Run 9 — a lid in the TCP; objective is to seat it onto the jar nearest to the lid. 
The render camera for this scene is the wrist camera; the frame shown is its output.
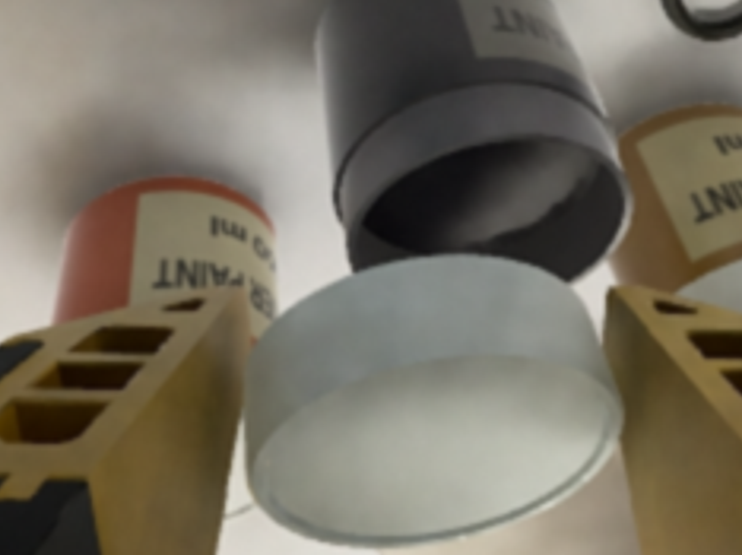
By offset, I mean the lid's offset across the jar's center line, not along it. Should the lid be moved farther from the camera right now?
No
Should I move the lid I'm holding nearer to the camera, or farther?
I should move it nearer.
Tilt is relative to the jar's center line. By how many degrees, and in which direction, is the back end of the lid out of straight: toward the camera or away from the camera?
1.8°, toward the camera
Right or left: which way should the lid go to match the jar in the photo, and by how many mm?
Right, 15.6 mm
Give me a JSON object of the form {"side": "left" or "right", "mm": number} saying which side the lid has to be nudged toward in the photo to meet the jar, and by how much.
{"side": "right", "mm": 15.6}
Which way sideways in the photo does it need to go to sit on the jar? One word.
right
